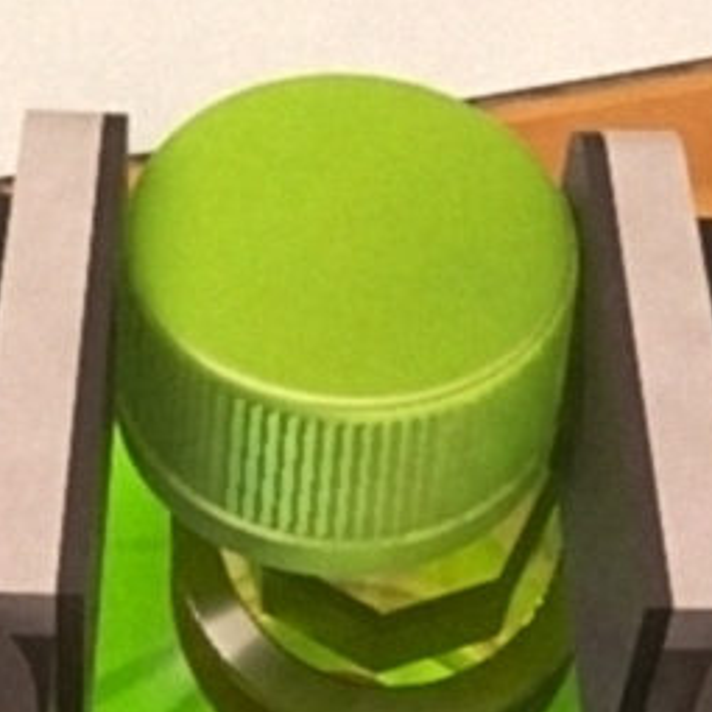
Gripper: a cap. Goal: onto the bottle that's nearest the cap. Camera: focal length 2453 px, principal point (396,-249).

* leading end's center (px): (336,385)
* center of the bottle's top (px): (398,457)
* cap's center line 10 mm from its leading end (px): (346,286)
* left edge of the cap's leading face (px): (116,358)
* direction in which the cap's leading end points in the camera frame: [-0.08, 0.80, 0.60]
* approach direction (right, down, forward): [-0.05, 0.55, 0.84]
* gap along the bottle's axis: 0.0133 m
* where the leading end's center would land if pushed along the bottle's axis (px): (331,445)
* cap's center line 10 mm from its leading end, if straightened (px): (340,334)
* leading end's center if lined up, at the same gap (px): (408,397)
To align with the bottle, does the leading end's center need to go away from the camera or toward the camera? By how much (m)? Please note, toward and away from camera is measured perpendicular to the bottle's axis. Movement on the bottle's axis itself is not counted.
toward, 0.0002 m
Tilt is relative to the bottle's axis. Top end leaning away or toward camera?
away
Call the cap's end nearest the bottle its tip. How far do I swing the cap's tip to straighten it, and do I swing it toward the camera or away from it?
20°, away from the camera
